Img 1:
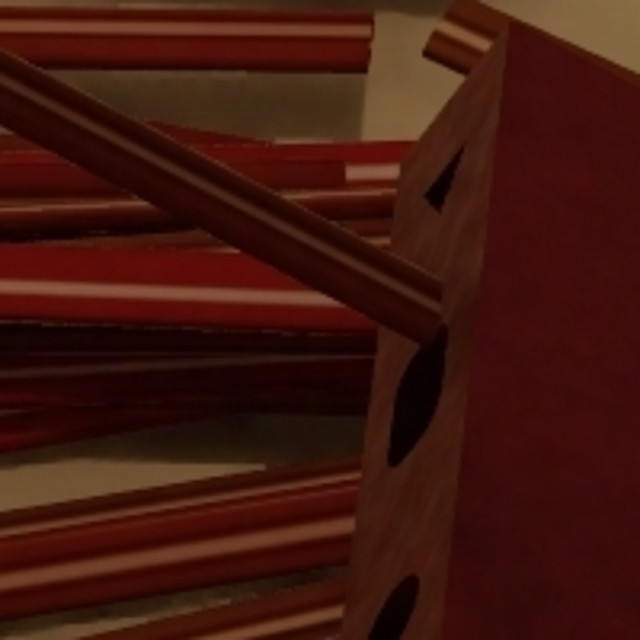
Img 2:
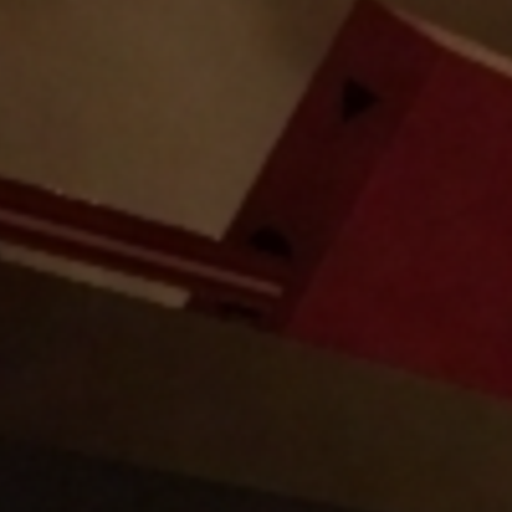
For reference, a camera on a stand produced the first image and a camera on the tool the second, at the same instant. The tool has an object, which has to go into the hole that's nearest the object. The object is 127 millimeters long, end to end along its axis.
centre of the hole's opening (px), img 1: [418, 395]
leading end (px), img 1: [434, 313]
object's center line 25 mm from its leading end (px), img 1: [80, 128]
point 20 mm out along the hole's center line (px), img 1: [135, 248]
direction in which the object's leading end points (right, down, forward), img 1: [0.86, 0.45, 0.23]
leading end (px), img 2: [279, 285]
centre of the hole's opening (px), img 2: [255, 276]
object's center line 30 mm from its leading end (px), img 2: [75, 229]
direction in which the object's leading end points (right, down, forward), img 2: [0.74, 0.30, 0.61]
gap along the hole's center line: 2 mm
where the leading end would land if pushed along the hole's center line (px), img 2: [291, 289]
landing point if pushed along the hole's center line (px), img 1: [461, 328]
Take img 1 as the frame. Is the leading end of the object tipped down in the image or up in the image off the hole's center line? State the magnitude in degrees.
0°
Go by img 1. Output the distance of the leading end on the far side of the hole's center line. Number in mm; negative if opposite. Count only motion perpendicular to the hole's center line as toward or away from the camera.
-2
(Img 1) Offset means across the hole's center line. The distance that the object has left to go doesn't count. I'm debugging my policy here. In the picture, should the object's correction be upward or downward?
Downward
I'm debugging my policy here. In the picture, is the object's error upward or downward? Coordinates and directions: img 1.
Upward
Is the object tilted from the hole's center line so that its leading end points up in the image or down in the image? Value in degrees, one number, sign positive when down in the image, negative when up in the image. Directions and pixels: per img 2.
0
